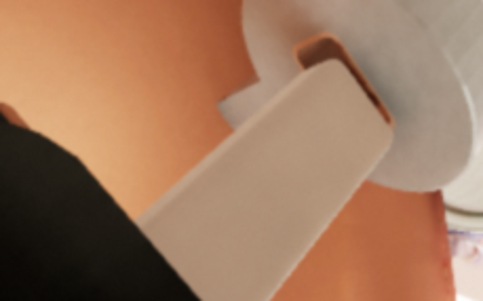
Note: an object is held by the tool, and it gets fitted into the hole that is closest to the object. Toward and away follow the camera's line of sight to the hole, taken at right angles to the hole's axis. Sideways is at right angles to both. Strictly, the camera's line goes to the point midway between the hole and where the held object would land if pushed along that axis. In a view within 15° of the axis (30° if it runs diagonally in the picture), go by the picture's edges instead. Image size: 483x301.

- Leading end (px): (351, 100)
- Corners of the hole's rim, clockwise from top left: (291, 52), (332, 33), (396, 125), (348, 132)
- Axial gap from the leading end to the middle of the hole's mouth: 2 mm
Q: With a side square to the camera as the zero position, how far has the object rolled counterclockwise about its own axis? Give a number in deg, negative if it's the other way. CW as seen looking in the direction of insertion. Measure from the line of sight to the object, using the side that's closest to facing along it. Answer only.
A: -18
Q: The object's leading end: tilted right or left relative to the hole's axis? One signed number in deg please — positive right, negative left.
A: 0
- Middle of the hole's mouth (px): (341, 87)
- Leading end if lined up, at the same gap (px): (336, 91)
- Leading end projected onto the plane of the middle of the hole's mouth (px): (356, 95)
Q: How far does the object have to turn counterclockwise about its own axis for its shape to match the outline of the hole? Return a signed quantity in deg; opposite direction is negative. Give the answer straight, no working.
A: -2
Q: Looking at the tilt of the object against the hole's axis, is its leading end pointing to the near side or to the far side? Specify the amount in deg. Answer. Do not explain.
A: Far side, 1 degree
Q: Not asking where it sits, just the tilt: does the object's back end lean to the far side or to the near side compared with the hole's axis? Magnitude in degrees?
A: Near side, 1 degree
